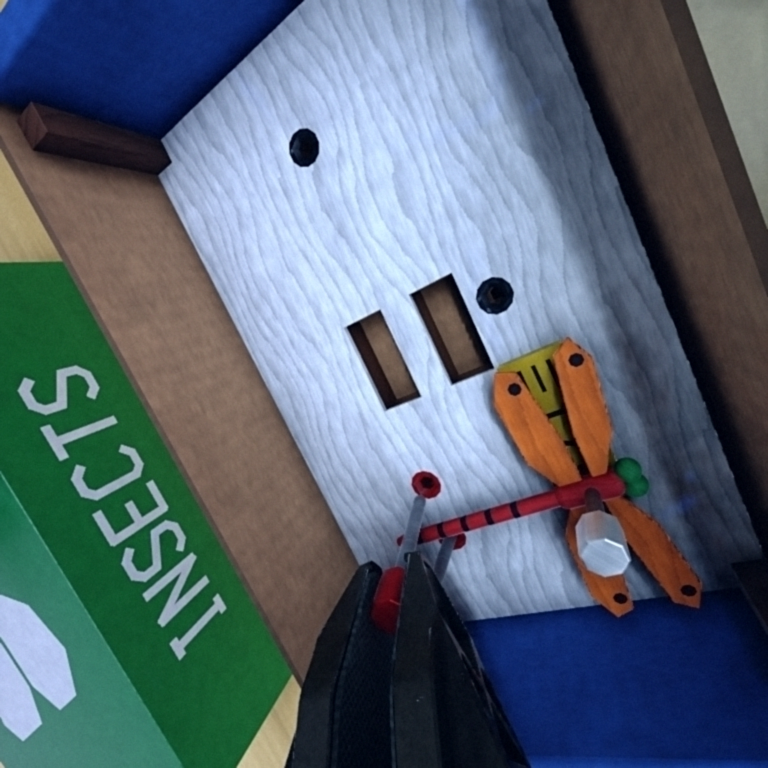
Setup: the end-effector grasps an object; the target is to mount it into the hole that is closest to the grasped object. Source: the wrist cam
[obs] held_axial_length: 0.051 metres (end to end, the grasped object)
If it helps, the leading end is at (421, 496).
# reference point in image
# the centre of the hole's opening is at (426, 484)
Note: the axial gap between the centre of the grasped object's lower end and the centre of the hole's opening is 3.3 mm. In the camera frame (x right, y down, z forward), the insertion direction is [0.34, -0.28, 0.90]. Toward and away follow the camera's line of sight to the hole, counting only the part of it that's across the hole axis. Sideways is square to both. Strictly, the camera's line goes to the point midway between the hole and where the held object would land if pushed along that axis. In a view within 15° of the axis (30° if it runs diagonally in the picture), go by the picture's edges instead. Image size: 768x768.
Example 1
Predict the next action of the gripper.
Swing the object's rear end 7 deg left and 5 deg away from the camera, pivoting on its leading end. Shift the object 2.7 mm toward the camera. Then push it straight in.
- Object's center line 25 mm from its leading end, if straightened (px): (396, 543)
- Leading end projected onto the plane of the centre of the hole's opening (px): (423, 491)
